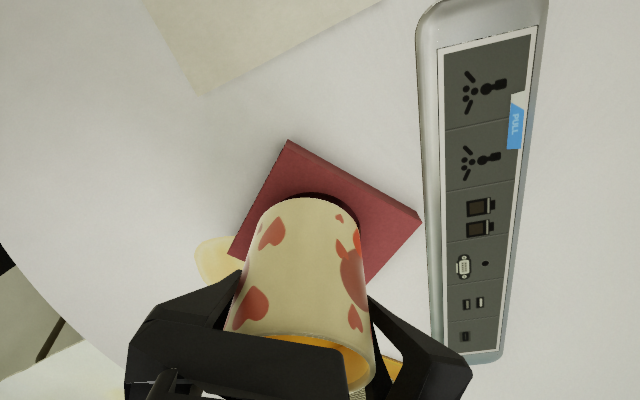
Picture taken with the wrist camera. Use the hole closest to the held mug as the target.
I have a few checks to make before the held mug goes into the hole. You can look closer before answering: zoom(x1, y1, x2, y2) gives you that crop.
zoom(210, 110, 490, 390)
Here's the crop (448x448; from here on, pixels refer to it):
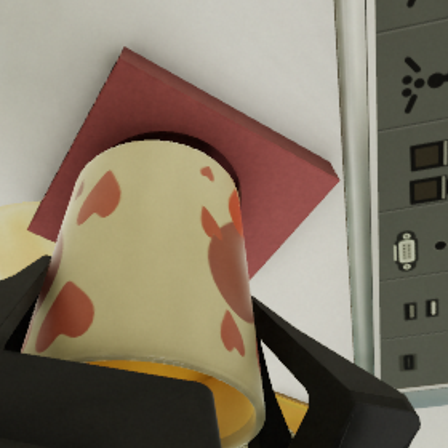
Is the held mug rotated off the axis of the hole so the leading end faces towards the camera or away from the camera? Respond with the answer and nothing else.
Towards
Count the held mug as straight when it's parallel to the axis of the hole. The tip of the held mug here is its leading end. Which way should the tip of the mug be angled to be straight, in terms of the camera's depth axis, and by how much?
Away from the camera, 10°
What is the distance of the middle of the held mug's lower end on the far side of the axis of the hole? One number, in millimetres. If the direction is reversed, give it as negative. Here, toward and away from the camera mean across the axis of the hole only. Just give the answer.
-8.2
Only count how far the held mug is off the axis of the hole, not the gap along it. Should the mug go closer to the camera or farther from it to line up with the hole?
Farther
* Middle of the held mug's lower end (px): (156, 201)
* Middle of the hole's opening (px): (164, 200)
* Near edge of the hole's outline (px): (170, 131)
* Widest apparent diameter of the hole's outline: 154 px
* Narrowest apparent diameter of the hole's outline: 127 px
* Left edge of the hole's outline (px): (86, 194)
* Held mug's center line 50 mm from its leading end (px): (148, 290)
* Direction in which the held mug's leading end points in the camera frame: [0.03, -0.62, 0.79]
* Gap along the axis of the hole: 13.2 mm
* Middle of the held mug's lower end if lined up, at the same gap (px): (163, 215)
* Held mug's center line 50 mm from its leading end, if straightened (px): (149, 275)
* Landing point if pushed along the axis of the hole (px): (158, 186)
